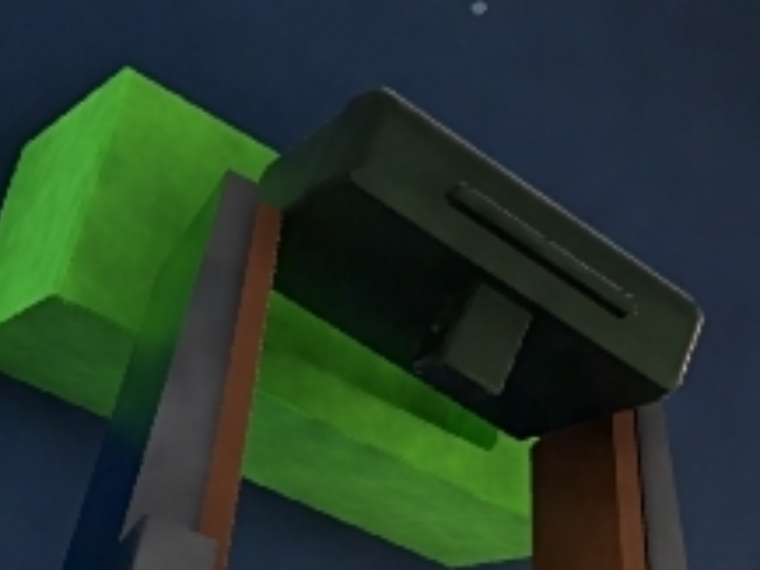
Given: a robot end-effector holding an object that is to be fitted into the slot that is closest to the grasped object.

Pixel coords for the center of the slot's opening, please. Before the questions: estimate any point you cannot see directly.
[367, 320]
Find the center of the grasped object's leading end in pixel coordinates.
[398, 306]
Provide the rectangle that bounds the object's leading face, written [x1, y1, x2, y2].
[217, 159, 560, 446]
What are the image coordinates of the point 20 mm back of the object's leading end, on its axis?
[485, 263]
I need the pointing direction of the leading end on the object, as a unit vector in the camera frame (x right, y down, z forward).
[-0.45, 0.17, 0.87]
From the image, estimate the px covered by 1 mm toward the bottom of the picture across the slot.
8.1
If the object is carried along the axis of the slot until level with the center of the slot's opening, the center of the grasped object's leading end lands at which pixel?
[340, 328]
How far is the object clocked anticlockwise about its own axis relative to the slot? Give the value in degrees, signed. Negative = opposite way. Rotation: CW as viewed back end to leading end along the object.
-9
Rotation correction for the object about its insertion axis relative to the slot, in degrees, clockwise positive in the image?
-9
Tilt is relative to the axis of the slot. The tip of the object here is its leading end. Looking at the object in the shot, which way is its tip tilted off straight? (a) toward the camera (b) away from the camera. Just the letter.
b
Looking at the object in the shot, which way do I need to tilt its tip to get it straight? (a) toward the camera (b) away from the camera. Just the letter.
a
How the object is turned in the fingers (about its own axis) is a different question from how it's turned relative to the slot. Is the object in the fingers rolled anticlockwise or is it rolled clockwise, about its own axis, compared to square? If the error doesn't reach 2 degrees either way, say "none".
clockwise
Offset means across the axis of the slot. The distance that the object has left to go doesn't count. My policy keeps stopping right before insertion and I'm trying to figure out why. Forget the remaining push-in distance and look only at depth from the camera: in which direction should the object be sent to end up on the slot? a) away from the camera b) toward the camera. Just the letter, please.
a
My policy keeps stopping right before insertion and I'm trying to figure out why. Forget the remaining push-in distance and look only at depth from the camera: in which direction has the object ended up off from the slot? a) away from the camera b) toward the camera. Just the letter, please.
b
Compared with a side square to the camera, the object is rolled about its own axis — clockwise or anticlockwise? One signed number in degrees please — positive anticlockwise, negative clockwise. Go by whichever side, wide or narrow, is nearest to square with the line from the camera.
35
